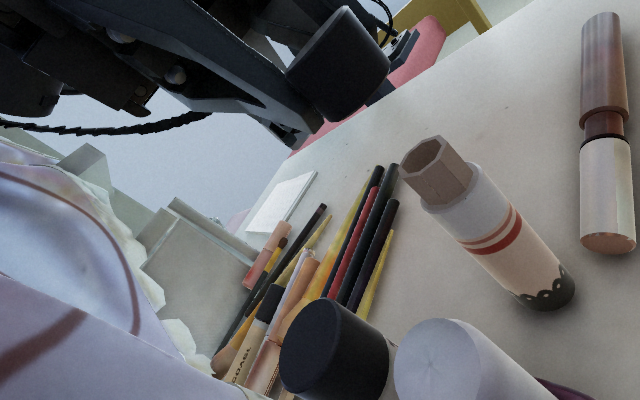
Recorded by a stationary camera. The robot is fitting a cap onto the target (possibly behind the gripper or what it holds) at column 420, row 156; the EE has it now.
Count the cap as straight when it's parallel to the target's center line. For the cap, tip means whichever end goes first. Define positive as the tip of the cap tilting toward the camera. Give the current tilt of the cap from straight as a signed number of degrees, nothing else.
-4.3

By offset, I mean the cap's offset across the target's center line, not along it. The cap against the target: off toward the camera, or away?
away

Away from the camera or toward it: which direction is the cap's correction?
Toward the camera.

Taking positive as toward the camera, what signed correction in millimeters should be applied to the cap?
+1.4 mm

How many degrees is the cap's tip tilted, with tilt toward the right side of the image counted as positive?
-1.6°

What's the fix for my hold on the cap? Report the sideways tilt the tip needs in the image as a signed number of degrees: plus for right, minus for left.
1.6°
